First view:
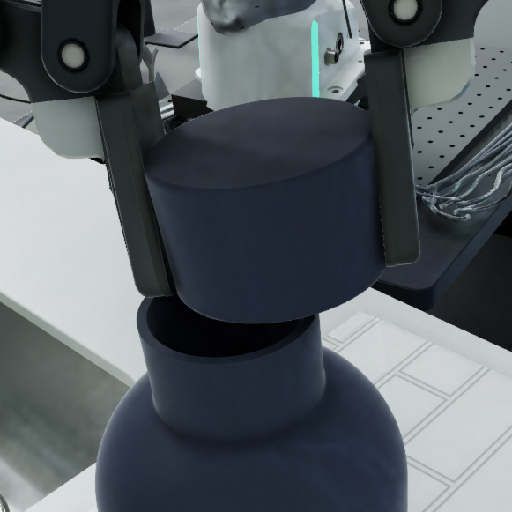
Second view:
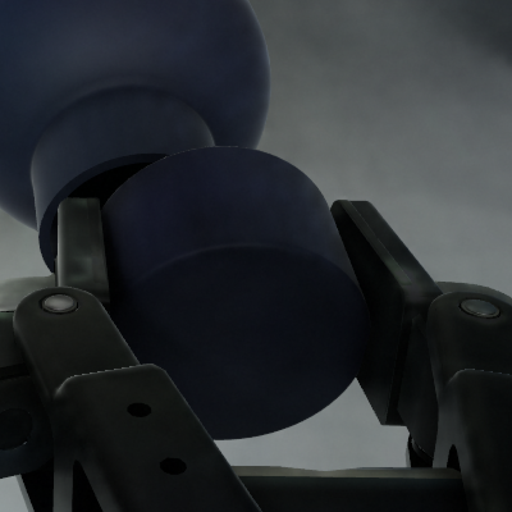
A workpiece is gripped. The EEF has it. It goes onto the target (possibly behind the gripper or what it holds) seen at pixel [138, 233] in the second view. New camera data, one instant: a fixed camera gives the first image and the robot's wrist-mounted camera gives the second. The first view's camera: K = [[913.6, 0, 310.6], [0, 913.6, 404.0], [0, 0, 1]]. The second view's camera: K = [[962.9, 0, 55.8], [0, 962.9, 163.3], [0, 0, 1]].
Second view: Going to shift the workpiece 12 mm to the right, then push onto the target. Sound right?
No. That move goes the wrong way. Tilt the workpiece's rear end 3 degrees to the right and 5 degrees away from the viewer, pivoting on its leading end. Shift the workpiece 12 mm to the left. Then guide it straight on.
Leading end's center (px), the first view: (282, 266)
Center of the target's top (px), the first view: (227, 307)
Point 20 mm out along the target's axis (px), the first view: (213, 219)
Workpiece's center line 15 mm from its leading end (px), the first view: (269, 196)
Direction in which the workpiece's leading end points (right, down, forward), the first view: [0.15, 0.78, 0.60]
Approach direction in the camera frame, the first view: [0.07, 0.75, 0.66]
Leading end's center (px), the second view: (210, 244)
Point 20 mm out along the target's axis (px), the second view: (155, 313)
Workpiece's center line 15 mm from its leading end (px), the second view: (222, 302)
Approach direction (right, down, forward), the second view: [-0.08, -0.61, 0.79]
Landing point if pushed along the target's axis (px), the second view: (202, 218)
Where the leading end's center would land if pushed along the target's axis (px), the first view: (285, 295)

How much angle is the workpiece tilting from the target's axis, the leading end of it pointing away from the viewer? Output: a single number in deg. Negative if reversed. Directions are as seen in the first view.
-4

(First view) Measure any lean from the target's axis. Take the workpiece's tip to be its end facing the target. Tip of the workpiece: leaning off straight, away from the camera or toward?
Toward
